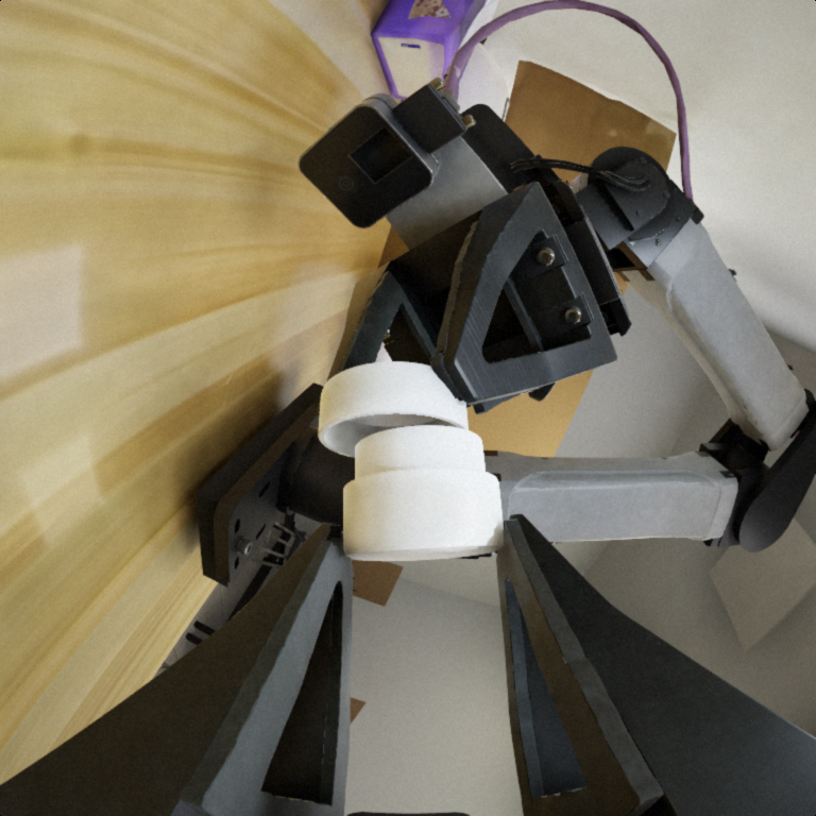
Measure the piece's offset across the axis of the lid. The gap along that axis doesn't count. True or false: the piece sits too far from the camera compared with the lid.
True
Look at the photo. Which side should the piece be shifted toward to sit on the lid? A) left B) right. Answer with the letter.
A
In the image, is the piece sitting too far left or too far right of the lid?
Right
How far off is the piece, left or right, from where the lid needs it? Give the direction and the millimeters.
6 mm right
